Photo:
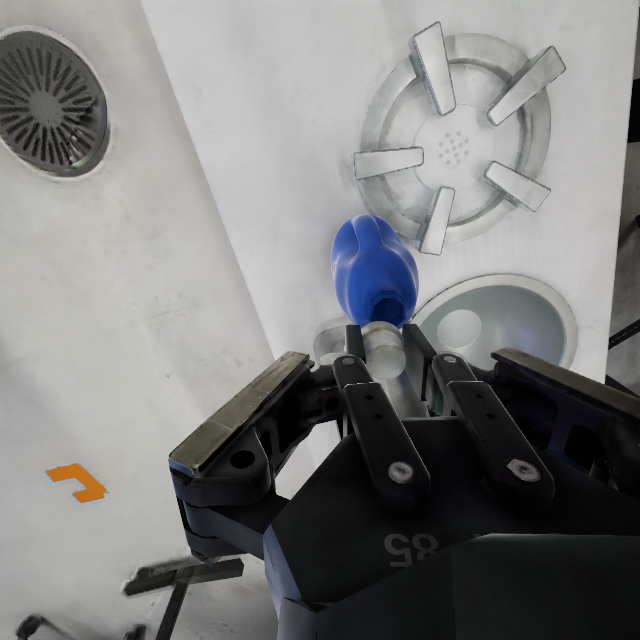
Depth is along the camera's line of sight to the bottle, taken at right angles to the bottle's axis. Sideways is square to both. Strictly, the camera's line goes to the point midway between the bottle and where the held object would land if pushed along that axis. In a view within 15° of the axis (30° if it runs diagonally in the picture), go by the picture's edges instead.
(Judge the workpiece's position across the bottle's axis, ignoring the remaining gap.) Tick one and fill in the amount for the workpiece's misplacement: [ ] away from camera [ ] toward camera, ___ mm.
Away from camera, 12.8 mm
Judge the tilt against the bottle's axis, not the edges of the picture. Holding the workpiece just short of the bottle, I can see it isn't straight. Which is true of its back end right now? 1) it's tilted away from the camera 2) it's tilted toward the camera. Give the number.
2
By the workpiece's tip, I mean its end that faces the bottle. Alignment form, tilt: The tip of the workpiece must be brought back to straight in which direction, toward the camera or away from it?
The tip must be brought back 4° toward the camera.
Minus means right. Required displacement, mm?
-10.4 mm
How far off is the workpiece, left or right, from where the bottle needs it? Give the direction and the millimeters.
10.4 mm left
